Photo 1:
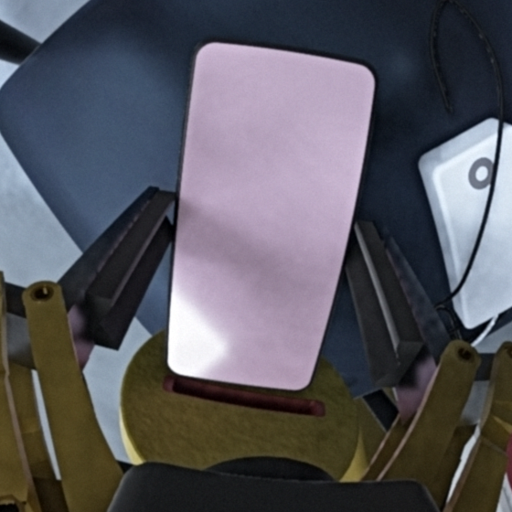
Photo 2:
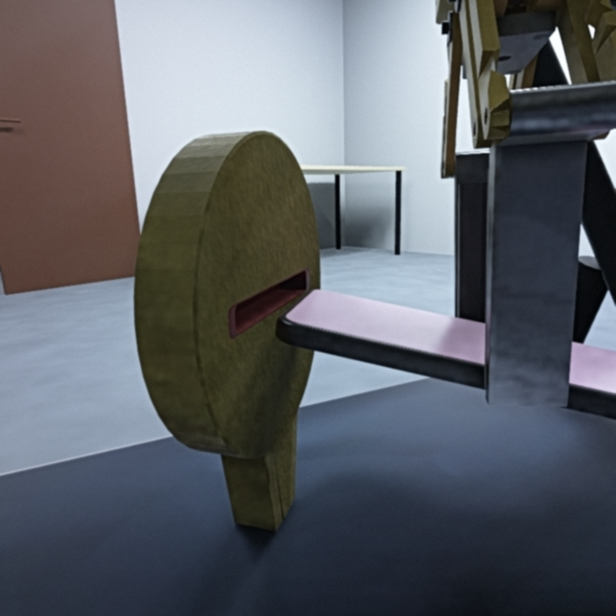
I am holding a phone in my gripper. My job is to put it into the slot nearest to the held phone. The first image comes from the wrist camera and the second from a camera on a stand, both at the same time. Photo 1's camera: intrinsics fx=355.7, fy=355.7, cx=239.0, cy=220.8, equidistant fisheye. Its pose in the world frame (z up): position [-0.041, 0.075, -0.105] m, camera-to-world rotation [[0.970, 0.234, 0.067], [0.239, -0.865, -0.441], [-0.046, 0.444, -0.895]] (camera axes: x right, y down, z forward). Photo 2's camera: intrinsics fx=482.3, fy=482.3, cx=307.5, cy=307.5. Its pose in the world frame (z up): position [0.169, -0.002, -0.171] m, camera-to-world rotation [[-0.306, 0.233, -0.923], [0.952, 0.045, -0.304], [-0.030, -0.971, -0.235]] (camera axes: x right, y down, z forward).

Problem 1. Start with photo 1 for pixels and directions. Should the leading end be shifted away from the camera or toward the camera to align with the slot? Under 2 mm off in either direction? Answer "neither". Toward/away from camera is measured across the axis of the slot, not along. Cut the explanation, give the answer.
Toward
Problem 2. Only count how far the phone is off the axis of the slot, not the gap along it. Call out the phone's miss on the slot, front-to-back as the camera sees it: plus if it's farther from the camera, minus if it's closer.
+4.6 mm
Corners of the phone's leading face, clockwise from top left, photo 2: (274, 317), (309, 288), (306, 303), (270, 338)
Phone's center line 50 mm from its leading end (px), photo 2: (414, 335)
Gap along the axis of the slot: 4.1 mm
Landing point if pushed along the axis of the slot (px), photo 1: (235, 386)
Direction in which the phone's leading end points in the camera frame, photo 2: [-0.97, -0.21, 0.14]
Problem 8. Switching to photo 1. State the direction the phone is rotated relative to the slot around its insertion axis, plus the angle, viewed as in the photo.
clockwise, 3°
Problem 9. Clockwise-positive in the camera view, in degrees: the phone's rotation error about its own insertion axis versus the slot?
3°
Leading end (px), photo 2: (293, 309)
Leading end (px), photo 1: (237, 382)
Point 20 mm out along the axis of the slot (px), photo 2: (325, 298)
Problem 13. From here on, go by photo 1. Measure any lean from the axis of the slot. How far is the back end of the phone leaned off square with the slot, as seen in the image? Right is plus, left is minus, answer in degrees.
-10°
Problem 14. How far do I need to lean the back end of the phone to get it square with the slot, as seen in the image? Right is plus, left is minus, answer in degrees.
10°
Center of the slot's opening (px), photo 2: (277, 296)
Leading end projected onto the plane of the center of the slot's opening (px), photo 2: (283, 308)
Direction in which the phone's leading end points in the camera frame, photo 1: [-0.13, 0.96, 0.26]
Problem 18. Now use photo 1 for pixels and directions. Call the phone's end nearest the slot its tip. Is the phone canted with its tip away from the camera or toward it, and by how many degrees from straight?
Tip toward the camera, 9°
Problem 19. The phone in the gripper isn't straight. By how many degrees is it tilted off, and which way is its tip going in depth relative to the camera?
9°, tip toward the camera
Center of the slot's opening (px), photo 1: (247, 399)
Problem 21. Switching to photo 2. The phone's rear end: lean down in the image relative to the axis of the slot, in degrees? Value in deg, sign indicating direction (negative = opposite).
9
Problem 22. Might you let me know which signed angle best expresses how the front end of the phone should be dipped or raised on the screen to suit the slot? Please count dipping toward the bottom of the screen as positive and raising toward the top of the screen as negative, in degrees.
+9°
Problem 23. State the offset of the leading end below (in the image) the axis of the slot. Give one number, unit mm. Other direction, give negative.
4.9
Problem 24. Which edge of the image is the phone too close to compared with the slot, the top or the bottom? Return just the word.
bottom
